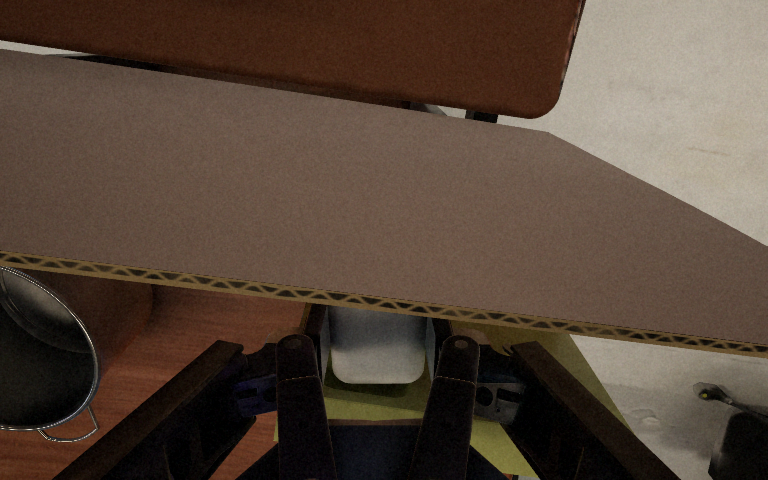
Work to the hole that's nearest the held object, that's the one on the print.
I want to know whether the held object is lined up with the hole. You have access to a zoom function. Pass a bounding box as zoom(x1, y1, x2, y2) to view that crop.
zoom(250, 240, 480, 470)
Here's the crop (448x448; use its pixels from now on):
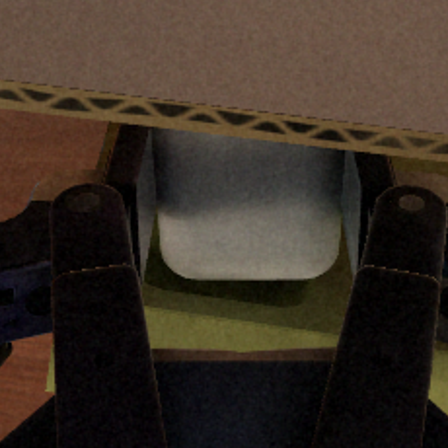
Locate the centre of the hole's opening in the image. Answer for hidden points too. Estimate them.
(223, 257)
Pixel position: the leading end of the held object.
(250, 237)
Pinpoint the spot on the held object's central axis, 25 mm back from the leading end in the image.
(249, 157)
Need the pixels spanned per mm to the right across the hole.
4.4
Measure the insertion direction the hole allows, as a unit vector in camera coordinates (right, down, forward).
[-0.19, 0.91, 0.37]
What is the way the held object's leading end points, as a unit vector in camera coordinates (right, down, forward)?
[0.00, 0.81, 0.58]
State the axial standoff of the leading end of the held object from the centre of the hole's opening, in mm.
8 mm
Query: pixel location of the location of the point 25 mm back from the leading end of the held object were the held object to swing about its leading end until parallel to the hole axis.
(272, 141)
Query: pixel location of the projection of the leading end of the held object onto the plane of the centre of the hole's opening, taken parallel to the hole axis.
(243, 265)
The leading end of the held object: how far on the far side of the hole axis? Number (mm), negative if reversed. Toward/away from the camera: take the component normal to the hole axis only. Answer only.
-1
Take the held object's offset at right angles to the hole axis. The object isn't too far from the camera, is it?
No, it isn't.
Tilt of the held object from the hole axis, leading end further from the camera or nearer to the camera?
further
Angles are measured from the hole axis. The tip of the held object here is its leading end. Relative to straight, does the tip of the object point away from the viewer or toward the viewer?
away
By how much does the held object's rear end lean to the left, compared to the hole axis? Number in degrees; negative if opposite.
9
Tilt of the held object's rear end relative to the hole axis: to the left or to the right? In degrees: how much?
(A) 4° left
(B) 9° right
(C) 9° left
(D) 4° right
C
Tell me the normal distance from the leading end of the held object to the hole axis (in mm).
5 mm
